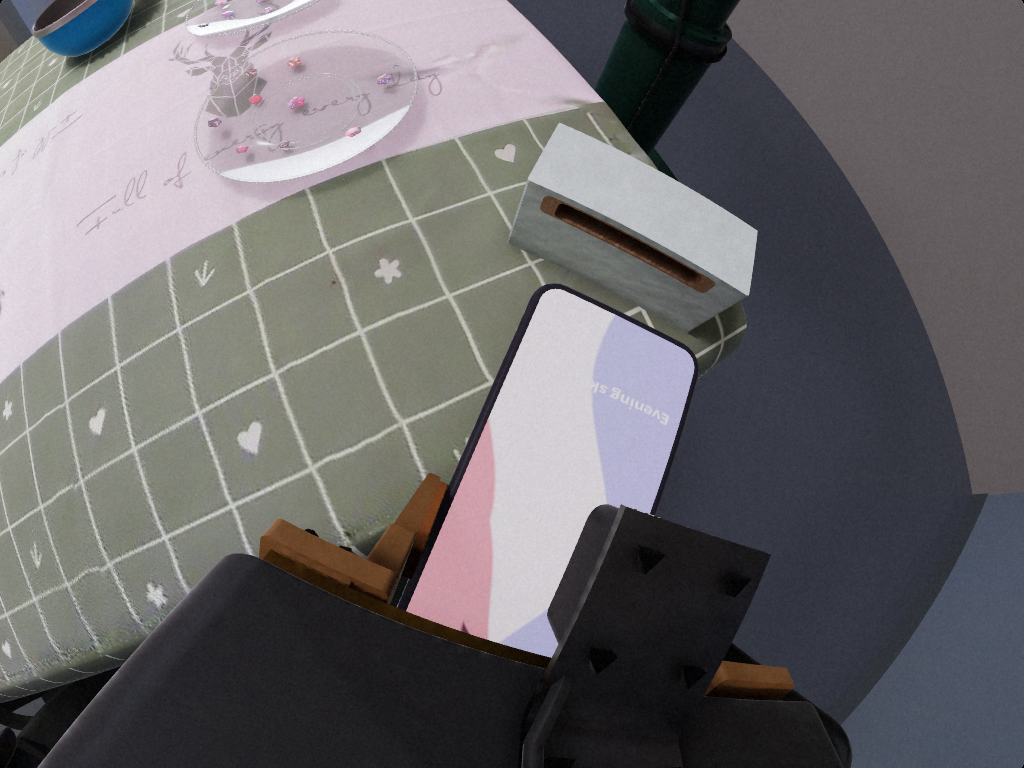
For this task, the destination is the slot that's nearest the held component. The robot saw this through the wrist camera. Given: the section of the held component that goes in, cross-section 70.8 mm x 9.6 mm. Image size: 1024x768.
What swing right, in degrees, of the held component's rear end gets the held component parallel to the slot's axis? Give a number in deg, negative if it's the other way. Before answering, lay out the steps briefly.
Leading end at (623, 317)
50 mm back along its center line: (580, 439)
If it were straight, that would be at (580, 439)
The difference has a component of 0.2 px left
At about 2.87 px/mm, that's 0.2 / 2.87 = 0.1 mm
Its rear end leans asin(0.1 / 50) = 0° that way
So: 0
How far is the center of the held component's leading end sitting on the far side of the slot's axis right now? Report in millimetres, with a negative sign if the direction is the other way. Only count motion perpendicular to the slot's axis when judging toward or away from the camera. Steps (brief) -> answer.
Leading end at (623, 317), slot at (630, 244)
Gap along the axis ≈ 40.5 mm
Pushed straight in, it lands at (648, 238)
Its miss has a component of 12.1 px towards the camera
Scale that way ≈ 1.39 px/mm
Offset = 12.1 / 1.39 = 8.7 mm
So: -8.7
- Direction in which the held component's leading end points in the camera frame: [0.38, -0.89, 0.25]
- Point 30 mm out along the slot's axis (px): (611, 299)
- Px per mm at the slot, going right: 2.3
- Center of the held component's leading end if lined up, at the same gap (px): (604, 321)
